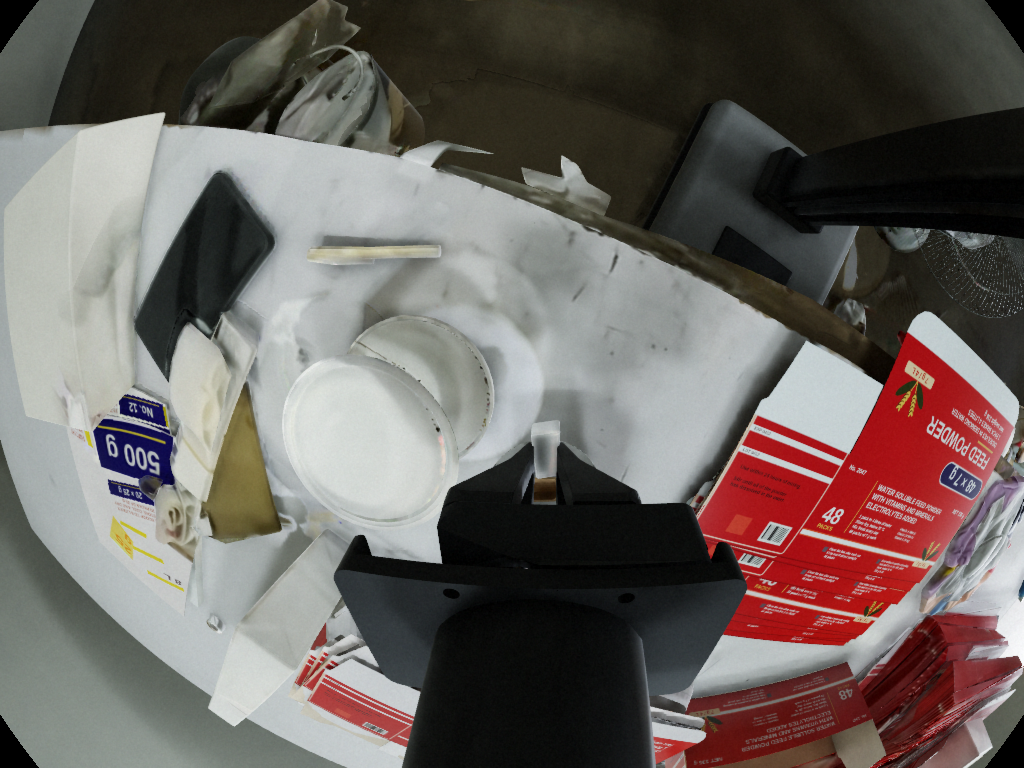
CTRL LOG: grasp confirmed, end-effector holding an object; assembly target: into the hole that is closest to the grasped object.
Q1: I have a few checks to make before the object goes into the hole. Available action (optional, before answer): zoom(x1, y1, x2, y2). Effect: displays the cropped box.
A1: zoom(480, 410, 610, 540)
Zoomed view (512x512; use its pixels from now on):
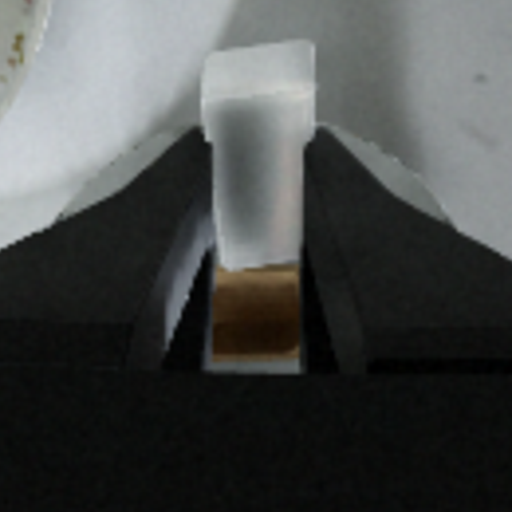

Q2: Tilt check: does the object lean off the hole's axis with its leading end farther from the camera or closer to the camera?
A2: closer

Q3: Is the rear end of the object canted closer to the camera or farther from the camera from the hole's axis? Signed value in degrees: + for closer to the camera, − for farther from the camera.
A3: -21

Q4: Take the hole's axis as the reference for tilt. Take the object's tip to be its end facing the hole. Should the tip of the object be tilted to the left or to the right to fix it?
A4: The tip should be tilted to the right.

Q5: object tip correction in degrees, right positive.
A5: 4
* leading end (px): (260, 246)
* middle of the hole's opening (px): (249, 313)
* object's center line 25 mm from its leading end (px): (254, 78)
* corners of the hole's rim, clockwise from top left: (199, 272), (300, 271), (299, 354), (196, 354)
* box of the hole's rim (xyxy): [196, 271, 300, 354]
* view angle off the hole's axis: 23°
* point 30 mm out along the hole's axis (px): (234, 208)
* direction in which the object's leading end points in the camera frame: [0.07, 0.86, 0.51]
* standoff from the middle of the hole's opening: 18.5 mm
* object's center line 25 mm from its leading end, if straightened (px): (248, 145)
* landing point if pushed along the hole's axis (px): (267, 307)
